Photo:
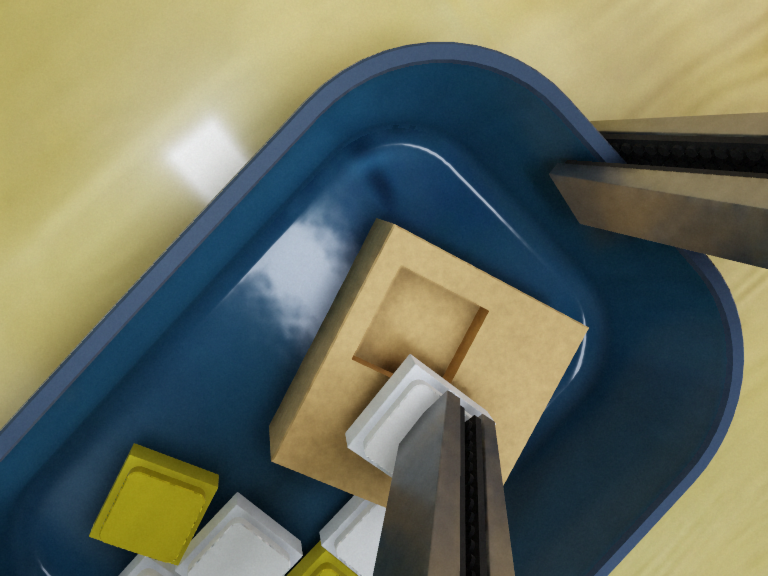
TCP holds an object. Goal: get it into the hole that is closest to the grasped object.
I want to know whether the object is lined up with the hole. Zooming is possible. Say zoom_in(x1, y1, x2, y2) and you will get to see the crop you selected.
zoom_in(240, 170, 640, 570)
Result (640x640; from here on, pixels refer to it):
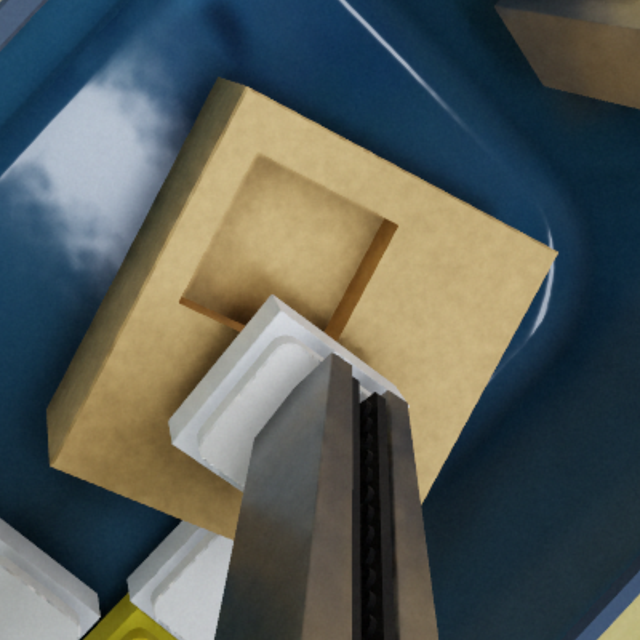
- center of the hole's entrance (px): (290, 263)
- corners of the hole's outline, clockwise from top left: (256, 151), (399, 225), (322, 369), (178, 303)
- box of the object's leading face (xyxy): [167, 293, 395, 507]
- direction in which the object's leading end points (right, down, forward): [-0.12, -0.21, 0.97]
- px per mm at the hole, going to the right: 5.0
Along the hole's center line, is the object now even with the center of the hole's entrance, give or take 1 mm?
no
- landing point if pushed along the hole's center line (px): (270, 384)
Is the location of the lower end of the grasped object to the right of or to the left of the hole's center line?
left
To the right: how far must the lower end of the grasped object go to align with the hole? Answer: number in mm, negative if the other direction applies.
+3.9
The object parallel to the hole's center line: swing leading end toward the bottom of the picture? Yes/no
yes
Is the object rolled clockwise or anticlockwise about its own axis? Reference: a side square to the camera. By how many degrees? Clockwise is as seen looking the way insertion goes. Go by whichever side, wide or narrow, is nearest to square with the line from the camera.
29° anticlockwise
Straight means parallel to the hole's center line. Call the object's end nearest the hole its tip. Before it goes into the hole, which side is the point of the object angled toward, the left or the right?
It's angled toward the right.
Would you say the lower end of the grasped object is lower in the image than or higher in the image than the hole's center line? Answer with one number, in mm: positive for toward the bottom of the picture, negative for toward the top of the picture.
+24.5
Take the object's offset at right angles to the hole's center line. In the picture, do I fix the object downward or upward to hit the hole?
Fix it upward in the picture.
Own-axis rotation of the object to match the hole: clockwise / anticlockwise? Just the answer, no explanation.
anticlockwise
